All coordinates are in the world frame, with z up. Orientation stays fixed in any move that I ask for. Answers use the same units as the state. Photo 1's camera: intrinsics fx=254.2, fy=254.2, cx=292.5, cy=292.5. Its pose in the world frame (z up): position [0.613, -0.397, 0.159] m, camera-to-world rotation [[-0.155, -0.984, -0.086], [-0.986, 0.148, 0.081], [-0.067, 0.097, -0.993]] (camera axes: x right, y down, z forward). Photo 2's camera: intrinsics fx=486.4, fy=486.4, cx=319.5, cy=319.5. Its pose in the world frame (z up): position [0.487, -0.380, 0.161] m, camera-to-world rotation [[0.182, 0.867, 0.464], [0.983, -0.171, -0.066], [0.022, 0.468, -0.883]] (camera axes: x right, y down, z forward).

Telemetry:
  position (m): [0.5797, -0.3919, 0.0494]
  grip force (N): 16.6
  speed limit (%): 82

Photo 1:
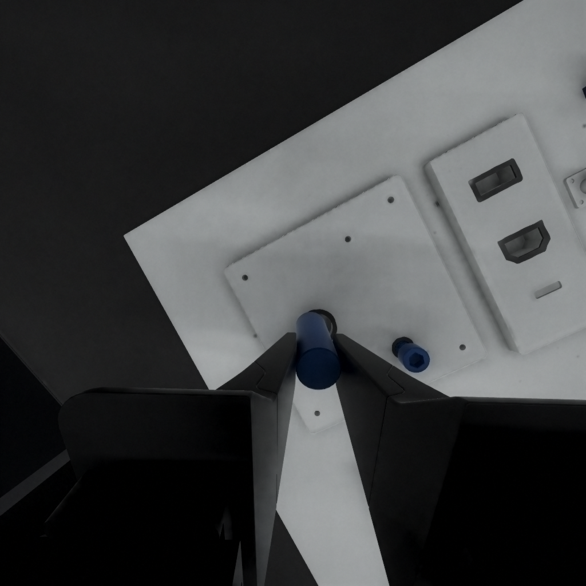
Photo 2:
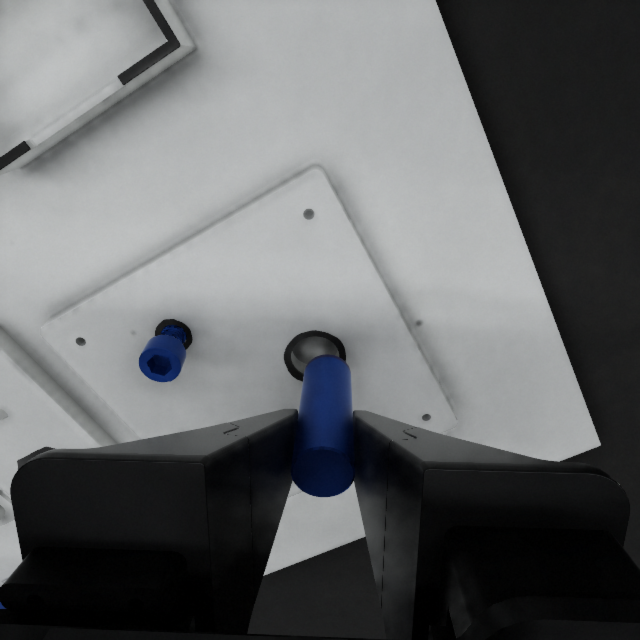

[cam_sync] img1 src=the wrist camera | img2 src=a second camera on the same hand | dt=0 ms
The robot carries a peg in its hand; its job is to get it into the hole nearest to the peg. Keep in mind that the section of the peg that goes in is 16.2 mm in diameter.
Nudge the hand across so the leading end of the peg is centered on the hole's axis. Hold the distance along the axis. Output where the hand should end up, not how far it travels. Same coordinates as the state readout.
[0.5762, -0.3955, 0.0494]
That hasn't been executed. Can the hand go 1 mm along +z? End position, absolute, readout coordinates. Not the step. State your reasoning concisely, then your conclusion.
Now at [0.5797, -0.3919, 0.0494]
Move by [0.0000, 0.0000, 0.0010]
x: 0.5797 + 0.0000 = 0.5797
y: -0.3919 + 0.0000 = -0.3919
z: 0.0494 + 0.0010 = 0.0504
So: [0.5797, -0.3919, 0.0504]
